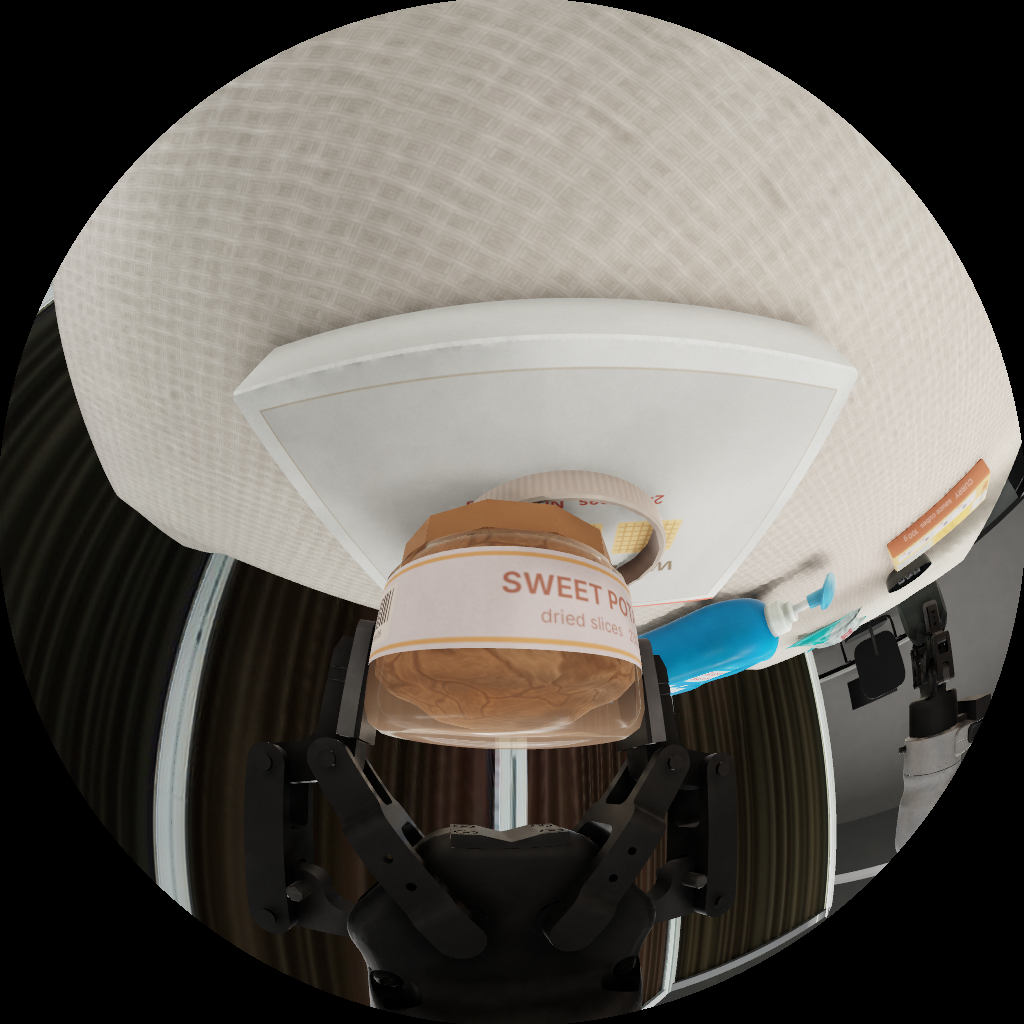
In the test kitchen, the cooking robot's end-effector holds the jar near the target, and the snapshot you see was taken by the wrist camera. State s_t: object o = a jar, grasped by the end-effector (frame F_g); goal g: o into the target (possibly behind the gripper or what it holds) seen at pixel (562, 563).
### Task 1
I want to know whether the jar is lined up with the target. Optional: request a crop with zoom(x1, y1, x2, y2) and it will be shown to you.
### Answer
zoom(300, 320, 890, 910)
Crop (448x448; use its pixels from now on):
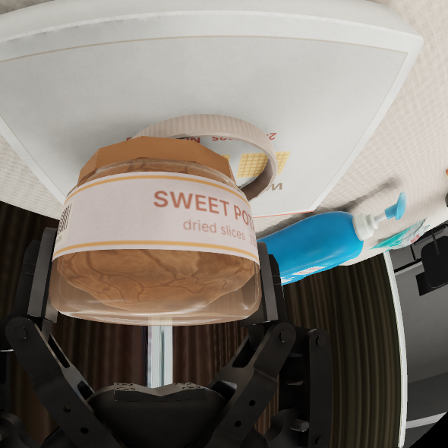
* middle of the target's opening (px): (199, 184)
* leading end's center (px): (157, 188)
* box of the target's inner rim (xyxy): [124, 137, 272, 214]
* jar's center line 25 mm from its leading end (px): (156, 236)
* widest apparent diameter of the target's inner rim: 149 px
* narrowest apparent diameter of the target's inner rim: 76 px
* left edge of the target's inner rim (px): (124, 186)
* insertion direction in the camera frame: [0.01, -0.79, 0.61]
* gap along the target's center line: 4.9 mm
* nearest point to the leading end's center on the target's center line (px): (199, 193)
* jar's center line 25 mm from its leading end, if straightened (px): (156, 237)
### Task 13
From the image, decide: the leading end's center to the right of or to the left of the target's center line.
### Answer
left
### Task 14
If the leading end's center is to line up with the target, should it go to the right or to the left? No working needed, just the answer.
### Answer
right
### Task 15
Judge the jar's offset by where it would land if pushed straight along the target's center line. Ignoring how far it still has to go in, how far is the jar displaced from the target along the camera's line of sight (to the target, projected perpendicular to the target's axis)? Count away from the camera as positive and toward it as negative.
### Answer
-6.6 mm
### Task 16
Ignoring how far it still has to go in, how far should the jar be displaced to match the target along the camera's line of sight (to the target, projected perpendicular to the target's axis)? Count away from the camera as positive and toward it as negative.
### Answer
+6.6 mm
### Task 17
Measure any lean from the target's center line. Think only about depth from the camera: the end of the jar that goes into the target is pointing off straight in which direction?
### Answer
Away from the camera
